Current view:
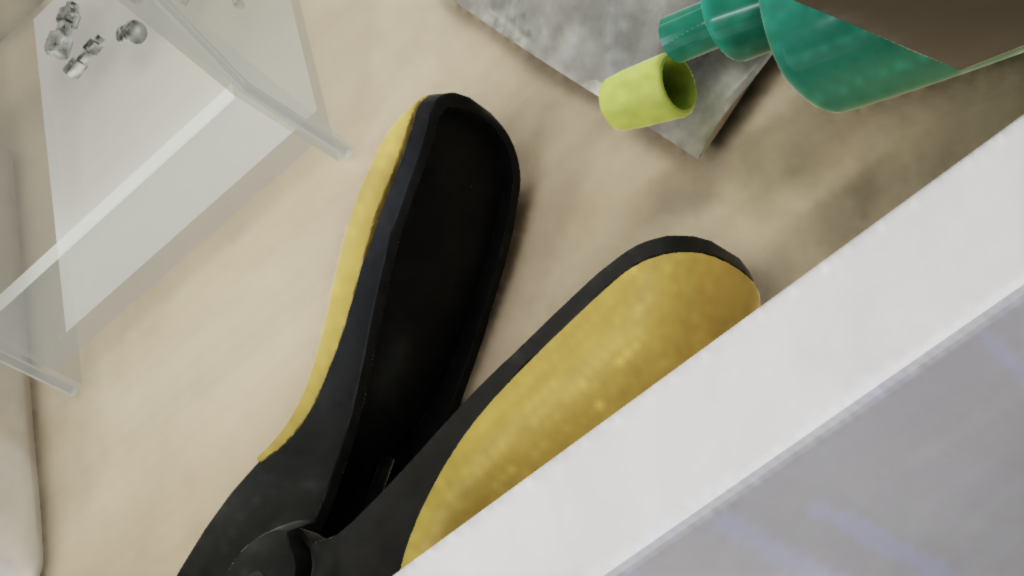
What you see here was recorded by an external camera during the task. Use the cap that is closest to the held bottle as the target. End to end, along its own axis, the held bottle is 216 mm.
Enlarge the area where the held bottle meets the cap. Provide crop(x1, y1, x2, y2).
crop(580, 0, 780, 200)
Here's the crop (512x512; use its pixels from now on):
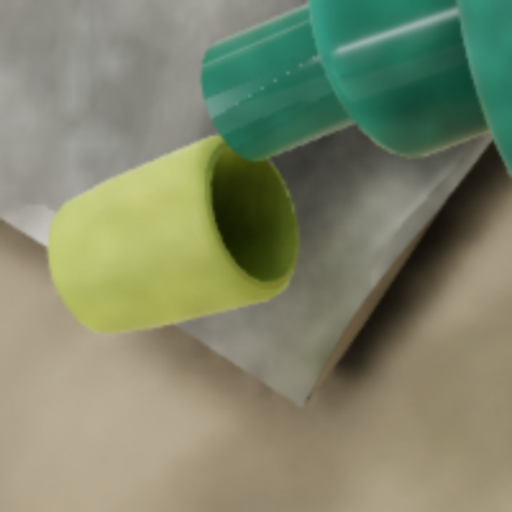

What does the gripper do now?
Tilt the held bottle's back end 3 degrees down in the image, pivoting on its leading end. Shift the held bottle 8 mm down in the image and 1 mm away from the camera. Then push it straight in.

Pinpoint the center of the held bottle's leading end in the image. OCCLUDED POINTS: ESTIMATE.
[239, 101]

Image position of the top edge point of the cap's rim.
[231, 146]

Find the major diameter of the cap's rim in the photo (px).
142 px

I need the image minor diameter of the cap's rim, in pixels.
77 px

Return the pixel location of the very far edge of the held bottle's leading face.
[270, 91]

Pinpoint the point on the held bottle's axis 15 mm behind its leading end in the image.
[419, 27]

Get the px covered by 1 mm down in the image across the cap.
14.6

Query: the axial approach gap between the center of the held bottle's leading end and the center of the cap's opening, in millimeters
2 mm

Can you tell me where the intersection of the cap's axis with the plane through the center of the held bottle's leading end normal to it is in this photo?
[280, 205]

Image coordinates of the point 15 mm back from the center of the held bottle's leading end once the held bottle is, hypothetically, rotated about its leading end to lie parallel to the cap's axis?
[420, 40]

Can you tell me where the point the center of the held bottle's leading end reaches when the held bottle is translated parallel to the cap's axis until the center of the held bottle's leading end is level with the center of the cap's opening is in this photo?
[212, 110]
